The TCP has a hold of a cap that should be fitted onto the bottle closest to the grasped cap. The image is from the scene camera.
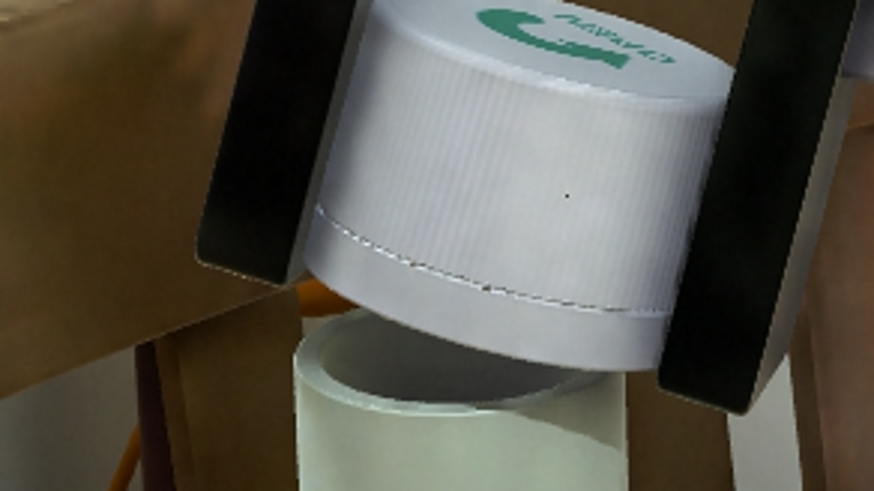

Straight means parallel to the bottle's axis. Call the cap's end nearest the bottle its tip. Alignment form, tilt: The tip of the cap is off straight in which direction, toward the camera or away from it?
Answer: The tip is off straight by 6° toward the camera.
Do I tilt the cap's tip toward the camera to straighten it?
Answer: No.
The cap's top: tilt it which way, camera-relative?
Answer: Toward the camera.
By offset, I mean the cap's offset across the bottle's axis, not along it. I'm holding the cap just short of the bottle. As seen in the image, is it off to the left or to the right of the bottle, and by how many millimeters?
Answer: To the right, 3 mm
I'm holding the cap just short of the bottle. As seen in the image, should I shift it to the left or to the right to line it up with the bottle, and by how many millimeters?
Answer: To the left, 3 mm
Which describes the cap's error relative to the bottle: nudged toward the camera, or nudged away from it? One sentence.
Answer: It's nudged toward the camera.
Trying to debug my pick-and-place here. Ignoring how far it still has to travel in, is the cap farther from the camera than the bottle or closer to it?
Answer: Closer
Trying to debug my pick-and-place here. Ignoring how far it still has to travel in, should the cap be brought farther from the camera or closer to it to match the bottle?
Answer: Farther
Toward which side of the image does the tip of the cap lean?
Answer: Left
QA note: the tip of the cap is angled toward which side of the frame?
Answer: Left
